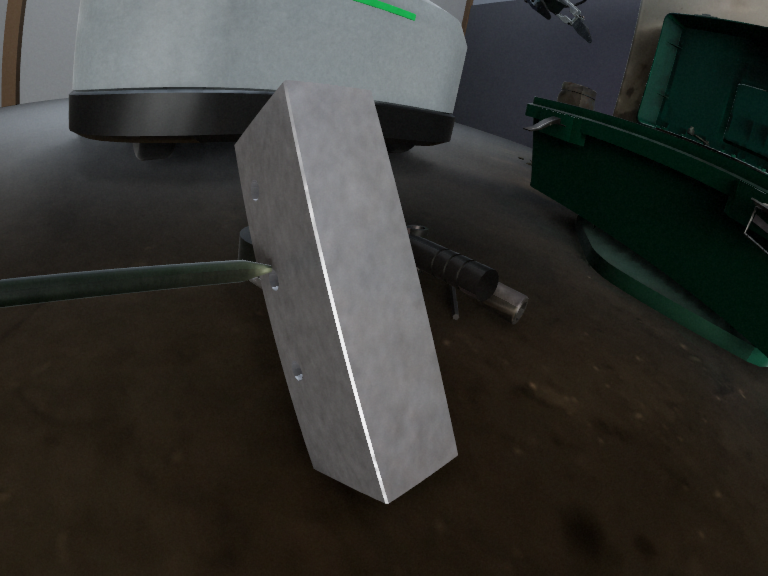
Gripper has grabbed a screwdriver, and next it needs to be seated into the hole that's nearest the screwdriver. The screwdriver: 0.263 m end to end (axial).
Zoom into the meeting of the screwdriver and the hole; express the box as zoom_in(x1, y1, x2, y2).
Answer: zoom_in(180, 190, 330, 340)
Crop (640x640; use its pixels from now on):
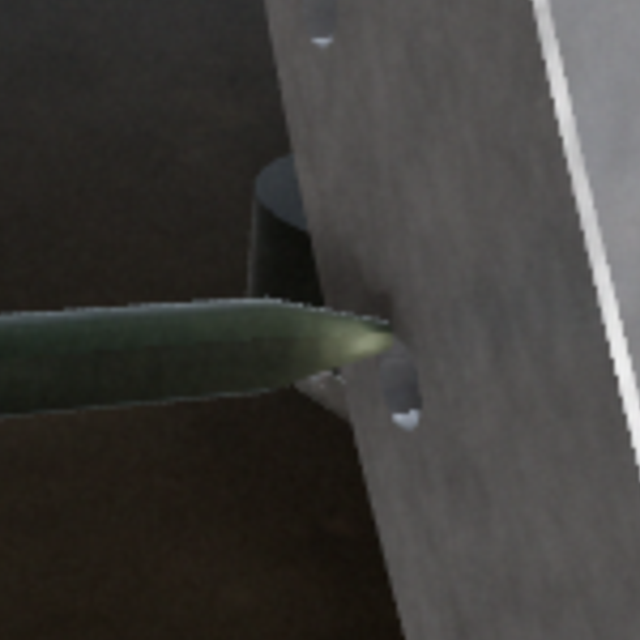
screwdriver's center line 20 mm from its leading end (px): x=106, y=357
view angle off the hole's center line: 66°
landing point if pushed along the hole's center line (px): x=422, y=329
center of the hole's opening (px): x=399, y=383
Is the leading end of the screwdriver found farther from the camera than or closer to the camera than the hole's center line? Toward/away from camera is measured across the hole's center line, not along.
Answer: closer
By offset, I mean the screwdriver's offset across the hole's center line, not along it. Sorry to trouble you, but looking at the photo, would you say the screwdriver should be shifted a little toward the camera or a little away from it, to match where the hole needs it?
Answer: away
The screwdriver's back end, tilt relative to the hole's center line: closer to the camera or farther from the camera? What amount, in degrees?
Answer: closer, 8°
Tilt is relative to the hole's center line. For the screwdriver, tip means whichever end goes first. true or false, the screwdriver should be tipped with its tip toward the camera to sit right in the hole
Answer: true
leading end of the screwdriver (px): x=386, y=336
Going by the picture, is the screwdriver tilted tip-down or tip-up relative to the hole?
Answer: tip-down
